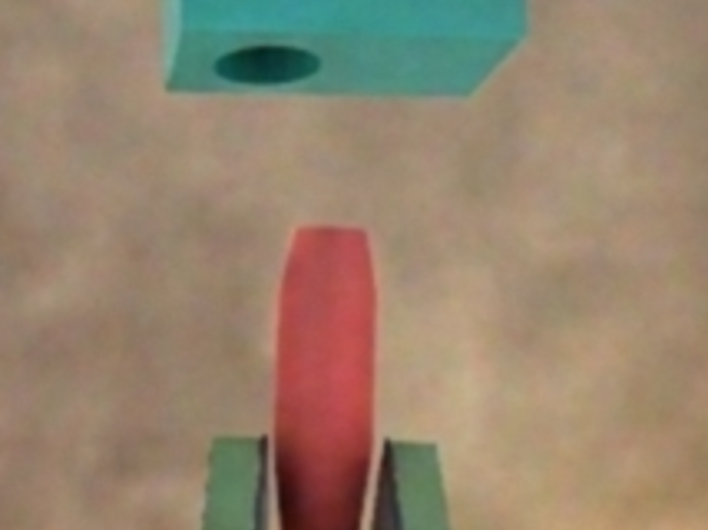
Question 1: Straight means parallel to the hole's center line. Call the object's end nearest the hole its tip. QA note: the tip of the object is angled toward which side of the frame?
Right
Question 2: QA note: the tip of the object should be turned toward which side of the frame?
Left
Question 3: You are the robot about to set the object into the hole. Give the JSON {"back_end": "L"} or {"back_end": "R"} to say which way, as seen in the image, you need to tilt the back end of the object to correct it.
{"back_end": "R"}
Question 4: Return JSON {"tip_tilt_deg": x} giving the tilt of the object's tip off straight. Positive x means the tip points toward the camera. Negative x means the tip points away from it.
{"tip_tilt_deg": 7}
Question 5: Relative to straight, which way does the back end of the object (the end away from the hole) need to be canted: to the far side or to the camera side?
Camera side
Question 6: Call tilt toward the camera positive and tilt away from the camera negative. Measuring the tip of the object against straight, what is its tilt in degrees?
+7°
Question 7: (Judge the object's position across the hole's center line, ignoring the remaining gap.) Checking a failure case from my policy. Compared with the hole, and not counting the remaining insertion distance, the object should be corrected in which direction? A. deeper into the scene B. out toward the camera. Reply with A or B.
B
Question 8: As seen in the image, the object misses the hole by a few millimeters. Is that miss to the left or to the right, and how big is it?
To the right, 8 mm
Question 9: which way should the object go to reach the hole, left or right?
left
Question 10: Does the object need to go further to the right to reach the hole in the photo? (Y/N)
N
